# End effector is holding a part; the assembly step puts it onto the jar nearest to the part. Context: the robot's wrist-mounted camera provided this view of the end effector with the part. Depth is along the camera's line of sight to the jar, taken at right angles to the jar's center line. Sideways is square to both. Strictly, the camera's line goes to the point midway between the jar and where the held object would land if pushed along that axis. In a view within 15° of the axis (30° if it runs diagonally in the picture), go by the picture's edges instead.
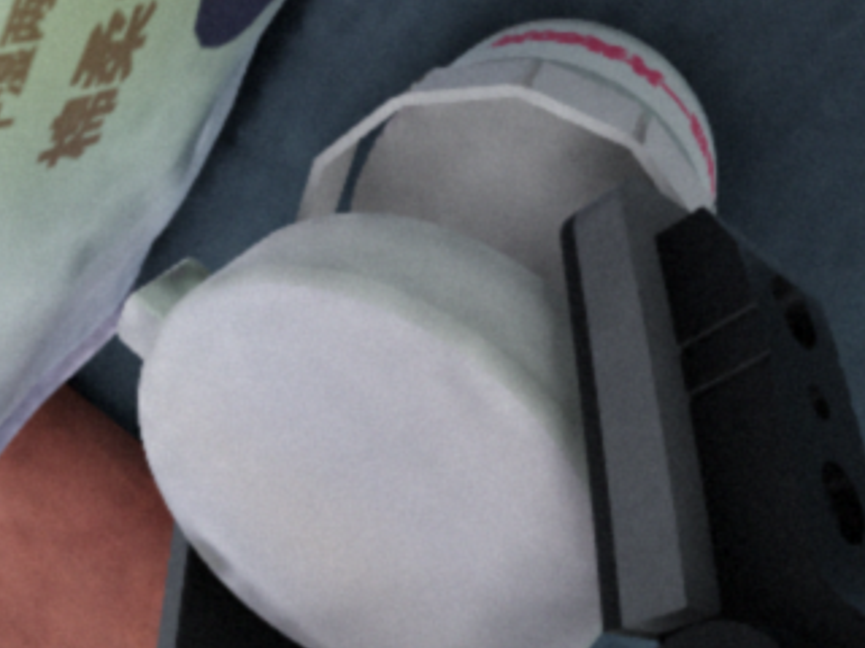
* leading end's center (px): [411, 439]
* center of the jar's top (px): [490, 302]
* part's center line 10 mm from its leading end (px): [366, 496]
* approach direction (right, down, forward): [0.38, -0.34, 0.86]
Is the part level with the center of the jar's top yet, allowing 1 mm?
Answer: no
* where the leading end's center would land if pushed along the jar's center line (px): [455, 364]
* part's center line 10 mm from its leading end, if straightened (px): [376, 498]
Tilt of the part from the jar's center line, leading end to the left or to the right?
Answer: right
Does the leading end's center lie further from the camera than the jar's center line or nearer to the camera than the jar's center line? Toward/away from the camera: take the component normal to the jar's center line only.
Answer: further
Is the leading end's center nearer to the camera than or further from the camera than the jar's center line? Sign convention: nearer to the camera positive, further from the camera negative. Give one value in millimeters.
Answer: -10.3
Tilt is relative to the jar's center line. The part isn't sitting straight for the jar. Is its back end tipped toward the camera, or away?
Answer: Away
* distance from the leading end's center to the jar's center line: 10.3 mm
